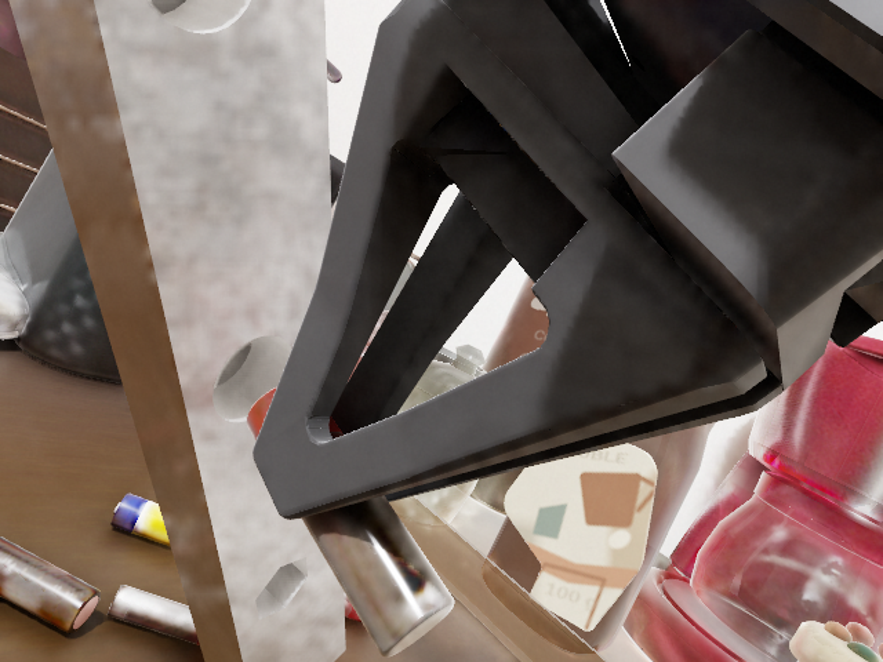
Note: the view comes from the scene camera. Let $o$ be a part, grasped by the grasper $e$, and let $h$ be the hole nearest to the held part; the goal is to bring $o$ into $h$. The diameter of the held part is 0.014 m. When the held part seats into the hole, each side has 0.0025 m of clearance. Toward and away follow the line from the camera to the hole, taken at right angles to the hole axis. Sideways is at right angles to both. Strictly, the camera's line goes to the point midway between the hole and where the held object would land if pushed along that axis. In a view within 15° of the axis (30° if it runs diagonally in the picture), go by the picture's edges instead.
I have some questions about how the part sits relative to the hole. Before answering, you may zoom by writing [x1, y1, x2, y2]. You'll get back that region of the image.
[80, 232, 510, 662]
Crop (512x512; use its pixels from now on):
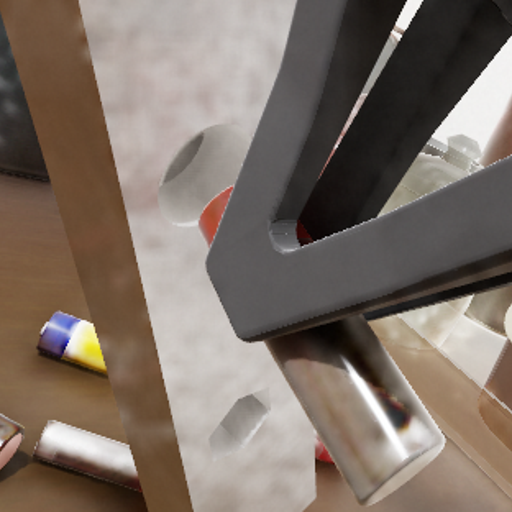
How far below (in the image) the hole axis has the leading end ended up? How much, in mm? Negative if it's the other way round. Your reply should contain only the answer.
1.0
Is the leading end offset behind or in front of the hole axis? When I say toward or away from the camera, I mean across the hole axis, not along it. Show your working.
Leading end at (234, 201), hole at (208, 175)
Gap along the axis ≈ 5.6 mm
Pushed straight in, it lands at (212, 185)
Its miss has a component of 9.1 px away from the viewer
Scale that way ≈ 3.9 px/mm
Offset = 9.1 / 3.9 = 2.3 mm
Final answer: behind
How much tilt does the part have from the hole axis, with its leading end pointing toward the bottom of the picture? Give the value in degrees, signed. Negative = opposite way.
-18
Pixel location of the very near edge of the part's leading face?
(213, 188)
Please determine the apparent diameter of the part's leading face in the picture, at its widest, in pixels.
86
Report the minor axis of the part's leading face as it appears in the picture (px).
42
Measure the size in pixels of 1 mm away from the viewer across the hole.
4.0
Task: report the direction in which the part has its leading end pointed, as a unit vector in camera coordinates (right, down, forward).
[-0.58, -0.68, 0.45]
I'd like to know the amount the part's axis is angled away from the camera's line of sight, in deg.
60
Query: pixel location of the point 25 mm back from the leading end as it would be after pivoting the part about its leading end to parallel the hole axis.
(343, 281)
